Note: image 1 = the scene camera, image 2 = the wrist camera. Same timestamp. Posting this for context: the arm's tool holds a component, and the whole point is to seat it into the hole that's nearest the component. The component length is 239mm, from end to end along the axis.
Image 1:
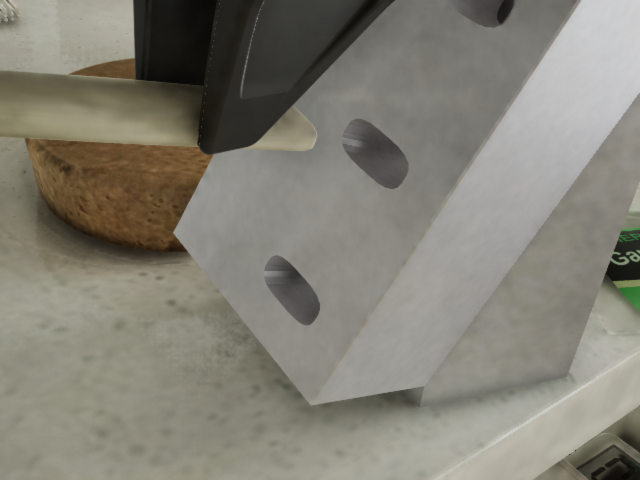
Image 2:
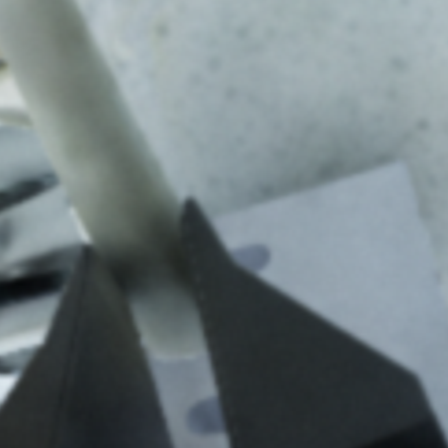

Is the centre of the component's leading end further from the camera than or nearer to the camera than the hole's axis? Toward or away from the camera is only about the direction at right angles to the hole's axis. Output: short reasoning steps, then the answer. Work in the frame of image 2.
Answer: Image 2: leading end at (199, 347), hole at (235, 410)
Image 1: leading end at (297, 121), hole at (374, 153)
Let g be the gap along the axis, d the offset away from image 2's camera, and s the offset to the right in image 2
s ≈ 0.3 mm
In image 2 it looks 13.9 mm out along the axis: 0.6 g + 0.8 d = 13.9
In image 1 it looks -3.2 mm across the axis (down is positive): 1.0 d - 0.04 s = -3.2
Solving: g = 27.4 mm, d = -3.2 mm
Answer: nearer

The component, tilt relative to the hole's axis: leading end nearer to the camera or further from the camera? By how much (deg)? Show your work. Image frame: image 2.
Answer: If it were straight, the component would be seen about 41° from end-on
It's seen about 47° from end-on
Its rear end leans 47 - 41 = 6° further from the camera, so its leading end points nearer to the camera
Answer: nearer, 6°

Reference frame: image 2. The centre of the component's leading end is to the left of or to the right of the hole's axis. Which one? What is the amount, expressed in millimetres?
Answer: right, 0.3 mm
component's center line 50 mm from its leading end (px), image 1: (75, 106)
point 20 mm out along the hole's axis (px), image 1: (317, 141)
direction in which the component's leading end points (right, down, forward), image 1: [0.71, -0.05, 0.70]
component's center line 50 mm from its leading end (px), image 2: (95, 144)
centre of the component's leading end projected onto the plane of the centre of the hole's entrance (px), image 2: (243, 419)
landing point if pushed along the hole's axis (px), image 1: (376, 139)

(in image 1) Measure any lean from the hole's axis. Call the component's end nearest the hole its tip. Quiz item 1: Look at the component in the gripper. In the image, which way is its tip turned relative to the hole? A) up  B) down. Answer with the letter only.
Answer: A
